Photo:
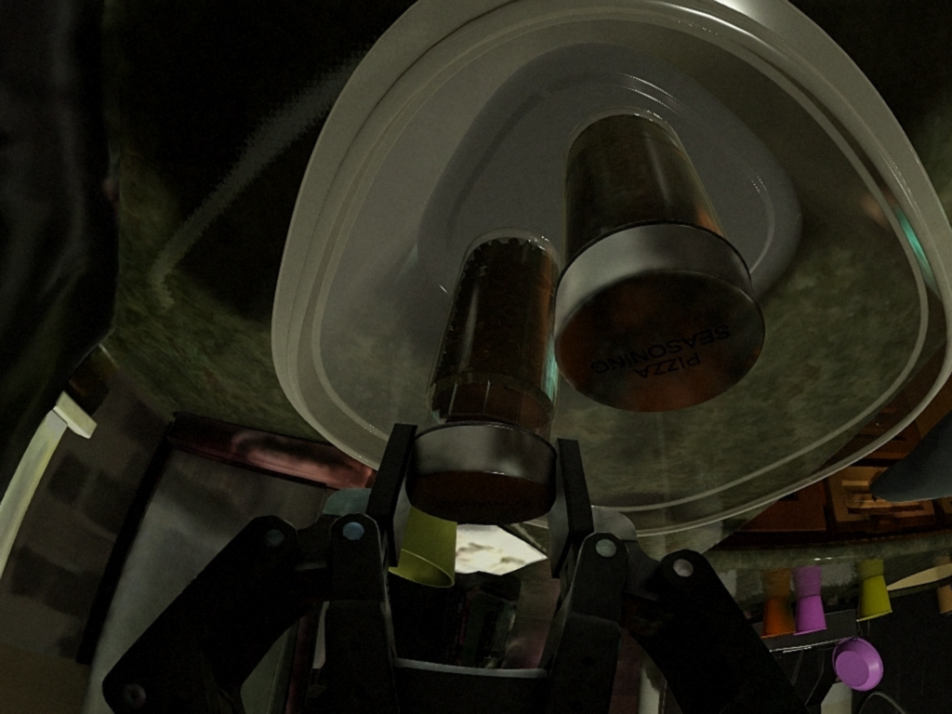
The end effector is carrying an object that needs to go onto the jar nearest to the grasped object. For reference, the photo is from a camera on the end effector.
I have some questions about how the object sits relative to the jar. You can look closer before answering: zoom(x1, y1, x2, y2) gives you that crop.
zoom(370, 330, 610, 570)
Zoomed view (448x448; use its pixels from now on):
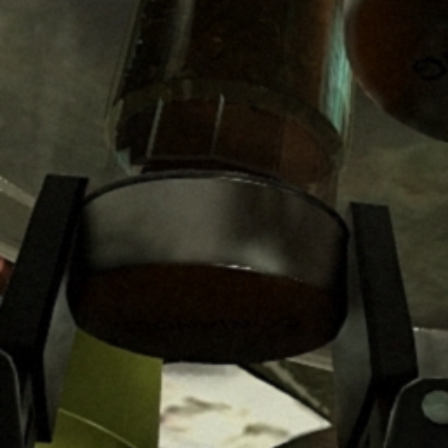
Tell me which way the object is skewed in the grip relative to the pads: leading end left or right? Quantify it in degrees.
0°
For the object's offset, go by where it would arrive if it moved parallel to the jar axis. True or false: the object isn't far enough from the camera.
False
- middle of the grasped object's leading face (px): [209, 239]
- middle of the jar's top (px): [213, 218]
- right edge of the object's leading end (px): [347, 250]
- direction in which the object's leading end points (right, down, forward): [0.08, -0.77, 0.63]
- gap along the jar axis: 0.20 cm
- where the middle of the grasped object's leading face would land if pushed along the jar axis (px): [211, 227]
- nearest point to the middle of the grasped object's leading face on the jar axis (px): [211, 230]
